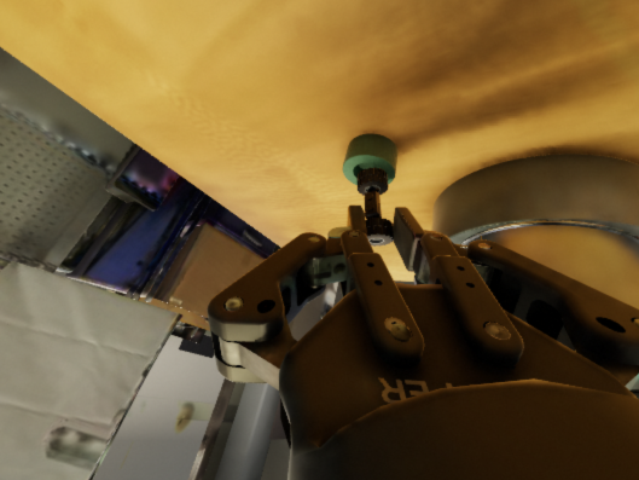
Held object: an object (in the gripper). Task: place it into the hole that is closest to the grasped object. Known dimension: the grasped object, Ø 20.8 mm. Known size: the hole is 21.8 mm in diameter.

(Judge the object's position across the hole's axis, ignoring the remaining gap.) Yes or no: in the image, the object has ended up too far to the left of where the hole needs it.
No
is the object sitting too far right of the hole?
yes
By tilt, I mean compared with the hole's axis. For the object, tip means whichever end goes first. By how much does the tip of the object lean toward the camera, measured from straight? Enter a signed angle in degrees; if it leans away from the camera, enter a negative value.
3°
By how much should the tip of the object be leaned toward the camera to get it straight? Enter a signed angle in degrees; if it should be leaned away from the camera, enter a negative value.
-3°
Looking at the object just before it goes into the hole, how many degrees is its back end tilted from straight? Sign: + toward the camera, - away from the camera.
-3°
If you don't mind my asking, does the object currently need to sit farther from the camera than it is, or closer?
farther
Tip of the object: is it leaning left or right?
Left.
